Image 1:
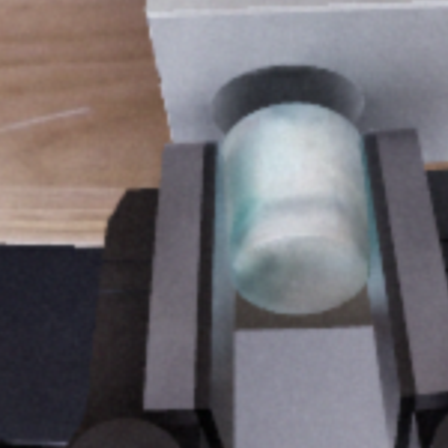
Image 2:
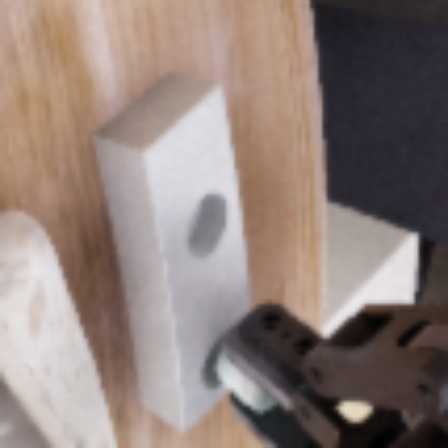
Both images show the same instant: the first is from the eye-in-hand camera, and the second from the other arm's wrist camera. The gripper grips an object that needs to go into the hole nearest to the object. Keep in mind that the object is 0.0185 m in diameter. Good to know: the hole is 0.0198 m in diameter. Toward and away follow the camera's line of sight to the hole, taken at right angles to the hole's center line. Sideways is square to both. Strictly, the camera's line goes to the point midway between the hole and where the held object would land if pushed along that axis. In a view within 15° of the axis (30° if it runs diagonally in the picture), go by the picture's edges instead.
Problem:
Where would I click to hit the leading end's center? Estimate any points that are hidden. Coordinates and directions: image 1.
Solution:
(292, 155)
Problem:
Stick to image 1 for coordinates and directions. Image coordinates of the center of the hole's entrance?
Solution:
(287, 109)
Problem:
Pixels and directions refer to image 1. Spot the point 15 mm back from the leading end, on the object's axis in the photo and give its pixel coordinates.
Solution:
(298, 245)
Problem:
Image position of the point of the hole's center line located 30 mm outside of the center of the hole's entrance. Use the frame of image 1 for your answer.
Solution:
(300, 332)
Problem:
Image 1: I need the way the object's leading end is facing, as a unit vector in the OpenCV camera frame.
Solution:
[-0.08, -0.61, 0.79]
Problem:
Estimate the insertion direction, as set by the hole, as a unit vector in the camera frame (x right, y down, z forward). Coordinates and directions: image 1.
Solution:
[-0.07, -0.79, 0.61]
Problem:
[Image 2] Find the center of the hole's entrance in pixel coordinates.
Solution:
(221, 360)
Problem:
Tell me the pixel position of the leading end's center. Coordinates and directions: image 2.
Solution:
(239, 355)
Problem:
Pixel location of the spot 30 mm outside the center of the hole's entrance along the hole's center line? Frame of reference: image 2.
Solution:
(286, 398)
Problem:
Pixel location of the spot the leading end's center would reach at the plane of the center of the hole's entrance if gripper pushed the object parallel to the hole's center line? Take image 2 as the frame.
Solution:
(230, 350)
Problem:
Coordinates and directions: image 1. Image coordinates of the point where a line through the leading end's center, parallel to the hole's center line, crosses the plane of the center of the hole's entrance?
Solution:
(290, 127)
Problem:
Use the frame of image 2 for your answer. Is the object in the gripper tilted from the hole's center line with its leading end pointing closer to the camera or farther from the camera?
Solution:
farther
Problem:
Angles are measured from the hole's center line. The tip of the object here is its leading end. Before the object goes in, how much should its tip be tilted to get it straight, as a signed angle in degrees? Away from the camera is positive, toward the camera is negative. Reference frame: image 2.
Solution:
-8°
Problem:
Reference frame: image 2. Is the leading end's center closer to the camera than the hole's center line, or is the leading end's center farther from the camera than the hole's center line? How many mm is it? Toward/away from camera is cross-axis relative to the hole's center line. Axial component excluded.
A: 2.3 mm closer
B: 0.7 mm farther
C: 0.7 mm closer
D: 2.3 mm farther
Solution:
D
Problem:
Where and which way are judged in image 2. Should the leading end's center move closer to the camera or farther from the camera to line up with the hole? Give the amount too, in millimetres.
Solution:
closer, 2.3 mm
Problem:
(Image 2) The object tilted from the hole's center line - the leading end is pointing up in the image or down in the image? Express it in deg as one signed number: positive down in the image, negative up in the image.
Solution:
-11
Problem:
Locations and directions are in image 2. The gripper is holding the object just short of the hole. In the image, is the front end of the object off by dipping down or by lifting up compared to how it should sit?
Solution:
up
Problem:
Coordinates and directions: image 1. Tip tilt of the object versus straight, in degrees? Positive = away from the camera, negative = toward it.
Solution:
+14°
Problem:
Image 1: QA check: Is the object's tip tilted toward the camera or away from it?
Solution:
The tip is tilted 14° away from the camera.
